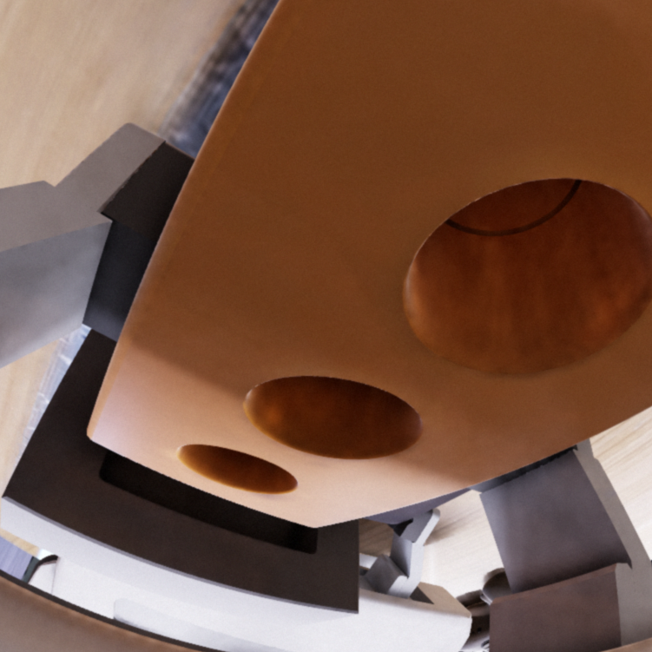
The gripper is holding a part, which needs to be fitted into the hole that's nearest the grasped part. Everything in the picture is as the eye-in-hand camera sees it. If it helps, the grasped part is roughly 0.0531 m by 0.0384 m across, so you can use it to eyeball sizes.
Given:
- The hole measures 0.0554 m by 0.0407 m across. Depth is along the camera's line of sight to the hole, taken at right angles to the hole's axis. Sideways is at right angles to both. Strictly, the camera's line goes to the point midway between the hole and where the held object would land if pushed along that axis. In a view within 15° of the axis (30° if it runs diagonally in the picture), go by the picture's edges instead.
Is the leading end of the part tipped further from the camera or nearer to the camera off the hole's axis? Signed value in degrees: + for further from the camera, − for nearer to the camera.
+11

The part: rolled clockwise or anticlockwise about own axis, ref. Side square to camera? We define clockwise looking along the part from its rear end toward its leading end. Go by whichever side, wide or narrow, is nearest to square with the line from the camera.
anticlockwise
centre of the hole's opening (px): (228,452)
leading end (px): (229,414)
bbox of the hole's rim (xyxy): [96, 346, 323, 555]
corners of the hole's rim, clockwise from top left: (151,346), (323,427), (316,555), (96,477)
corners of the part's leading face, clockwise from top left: (154,297), (340,388), (314,529), (84,438)
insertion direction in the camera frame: [-0.54, 0.69, 0.48]
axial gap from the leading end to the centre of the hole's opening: 15 mm
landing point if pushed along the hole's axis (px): (203,440)
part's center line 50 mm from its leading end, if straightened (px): (371,264)
